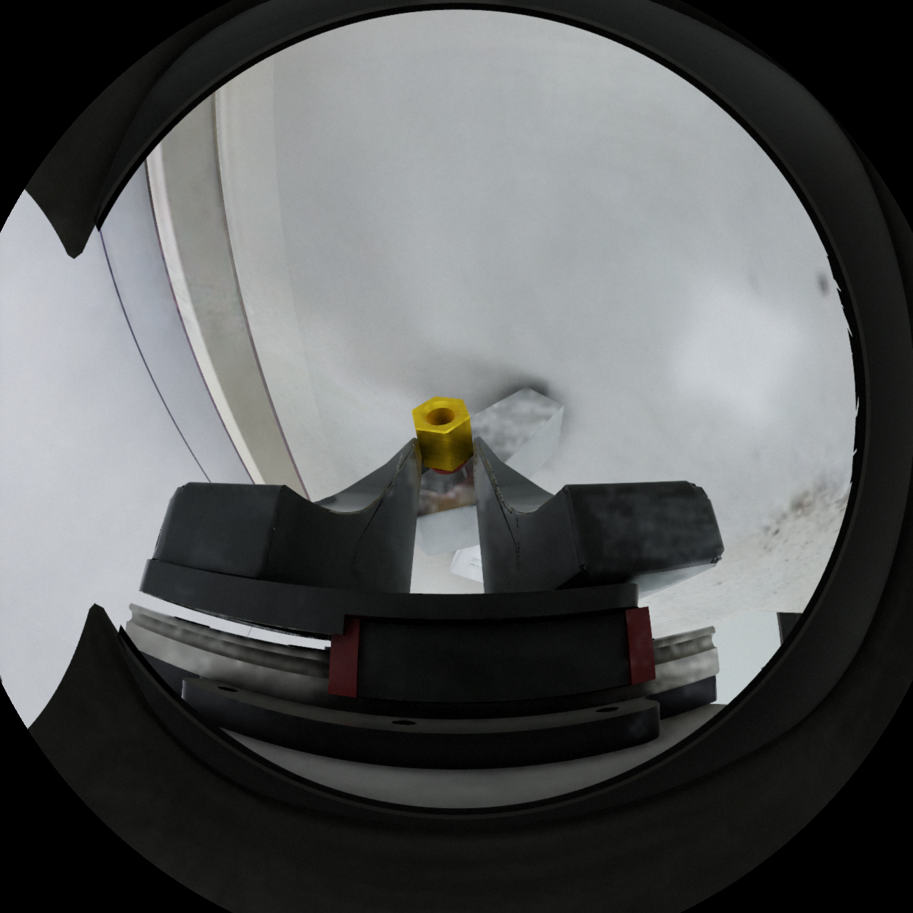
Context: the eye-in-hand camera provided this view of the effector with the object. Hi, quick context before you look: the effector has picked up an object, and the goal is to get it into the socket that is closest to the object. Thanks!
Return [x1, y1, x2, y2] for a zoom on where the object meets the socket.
[370, 400, 500, 530]
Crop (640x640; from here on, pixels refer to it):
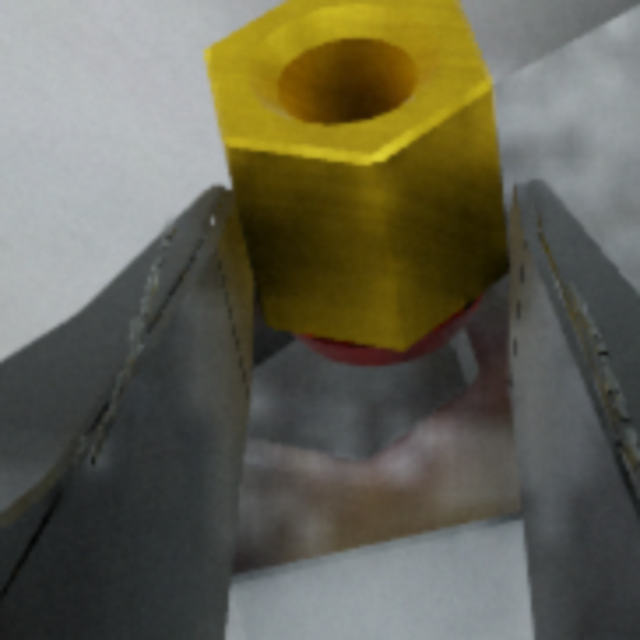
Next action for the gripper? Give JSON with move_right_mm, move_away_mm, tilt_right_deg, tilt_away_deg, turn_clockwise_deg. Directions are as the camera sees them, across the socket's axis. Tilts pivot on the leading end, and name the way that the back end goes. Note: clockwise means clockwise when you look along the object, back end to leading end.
{"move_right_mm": -4.9, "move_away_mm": -3.3, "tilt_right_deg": 1, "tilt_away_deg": 0, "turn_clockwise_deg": 0}
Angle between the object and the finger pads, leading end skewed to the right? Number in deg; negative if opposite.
5
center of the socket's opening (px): (336, 348)
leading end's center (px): (381, 294)
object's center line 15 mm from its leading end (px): (361, 172)
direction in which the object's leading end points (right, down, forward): [0.10, 0.70, 0.71]
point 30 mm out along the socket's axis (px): (291, 92)
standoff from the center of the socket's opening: 3 mm
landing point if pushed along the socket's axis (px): (384, 314)
